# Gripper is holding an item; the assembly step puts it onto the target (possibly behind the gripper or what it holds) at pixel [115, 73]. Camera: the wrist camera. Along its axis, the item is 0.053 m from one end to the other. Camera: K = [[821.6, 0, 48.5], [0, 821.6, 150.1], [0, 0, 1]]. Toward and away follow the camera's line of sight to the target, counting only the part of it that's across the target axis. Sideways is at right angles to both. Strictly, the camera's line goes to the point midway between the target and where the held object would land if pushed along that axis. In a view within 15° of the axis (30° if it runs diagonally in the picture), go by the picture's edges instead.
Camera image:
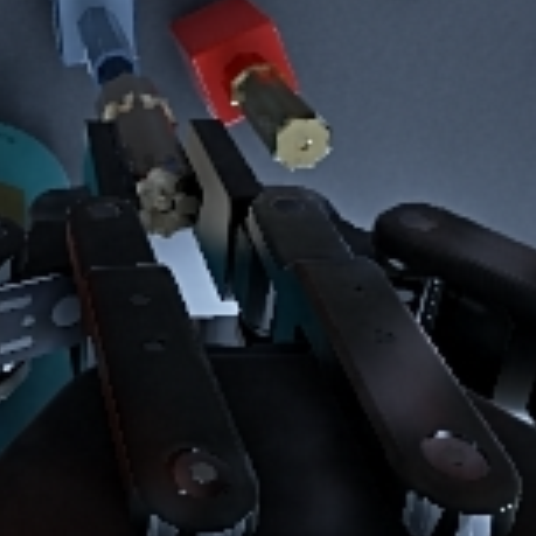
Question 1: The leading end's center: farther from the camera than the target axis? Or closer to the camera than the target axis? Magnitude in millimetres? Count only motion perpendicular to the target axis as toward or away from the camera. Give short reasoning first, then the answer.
Leading end at (128, 103), target at (115, 73)
Gap along the axis ≈ 15.1 mm
Pushed straight on, it lands at (120, 84)
Its miss has a component of 12.0 px farther from the camera
Scale that way ≈ 3.5 px/mm
Offset = 12.0 / 3.5 = 3.4 mm
Answer: 3.4 mm farther
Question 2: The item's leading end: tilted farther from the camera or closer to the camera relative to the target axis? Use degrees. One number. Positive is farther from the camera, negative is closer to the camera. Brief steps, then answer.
If it were straight, the item would be seen about 22° from end-on
It's seen about 23° from end-on
Its tail end leans 23 - 22 = 1° farther from the camera, so its leading end points closer to the camera
Answer: -1
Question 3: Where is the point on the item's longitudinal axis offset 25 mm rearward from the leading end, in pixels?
(143, 144)
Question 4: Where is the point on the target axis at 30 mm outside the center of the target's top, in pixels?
(130, 113)
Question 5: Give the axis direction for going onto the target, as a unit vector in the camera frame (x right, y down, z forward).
[-0.04, -0.40, 0.92]
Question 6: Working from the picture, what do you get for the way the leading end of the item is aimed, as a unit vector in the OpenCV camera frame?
[-0.05, -0.42, 0.90]
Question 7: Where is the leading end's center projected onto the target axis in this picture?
(122, 92)
